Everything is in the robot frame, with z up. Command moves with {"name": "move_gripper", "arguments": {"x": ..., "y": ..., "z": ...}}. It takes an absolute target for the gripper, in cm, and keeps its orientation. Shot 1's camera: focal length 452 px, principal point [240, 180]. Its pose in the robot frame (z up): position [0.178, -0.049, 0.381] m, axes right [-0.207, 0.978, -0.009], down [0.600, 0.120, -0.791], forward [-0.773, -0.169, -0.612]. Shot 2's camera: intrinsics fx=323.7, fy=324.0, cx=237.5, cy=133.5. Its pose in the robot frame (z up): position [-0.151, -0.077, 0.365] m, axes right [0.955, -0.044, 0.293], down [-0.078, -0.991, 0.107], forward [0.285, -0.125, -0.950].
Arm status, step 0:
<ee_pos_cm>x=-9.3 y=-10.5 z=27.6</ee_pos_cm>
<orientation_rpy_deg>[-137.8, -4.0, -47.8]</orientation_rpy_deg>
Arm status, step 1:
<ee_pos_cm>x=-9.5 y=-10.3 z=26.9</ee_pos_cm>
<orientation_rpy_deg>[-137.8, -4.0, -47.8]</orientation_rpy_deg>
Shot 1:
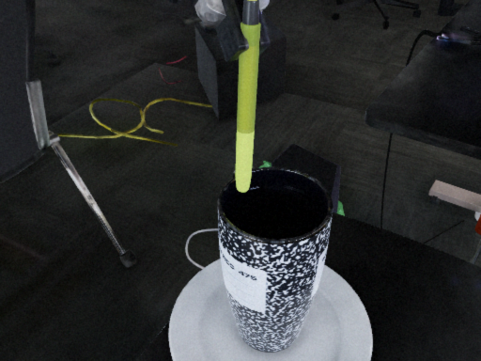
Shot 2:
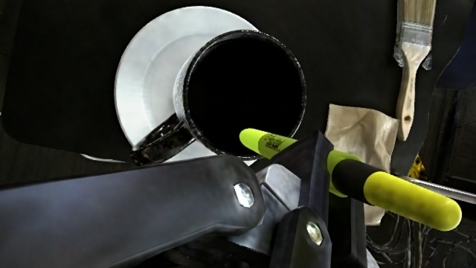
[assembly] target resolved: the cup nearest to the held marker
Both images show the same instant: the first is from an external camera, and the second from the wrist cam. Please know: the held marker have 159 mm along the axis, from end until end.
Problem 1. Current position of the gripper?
x=-9.5 y=-10.3 z=26.9
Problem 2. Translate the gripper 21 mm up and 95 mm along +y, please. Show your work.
Now at x=-9.5 y=-10.3 z=26.9
Move by x=0.0 y=9.5 z=2.1
x: -9.5 + 0.0 = -9.5
y: -10.3 + 9.5 = -0.8
z: 26.9 + 2.1 = 29.0
Final answer: {"name": "move_gripper", "arguments": {"x": -9.5, "y": -0.8, "z": 29.0}}
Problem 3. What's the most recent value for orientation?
[-137.8, -4.0, -47.8]
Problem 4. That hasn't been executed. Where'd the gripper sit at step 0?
x=-9.3 y=-10.5 z=27.6
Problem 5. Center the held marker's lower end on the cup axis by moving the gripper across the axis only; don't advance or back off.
{"name": "move_gripper", "arguments": {"x": -9.1, "y": -7.7, "z": 26.9}}
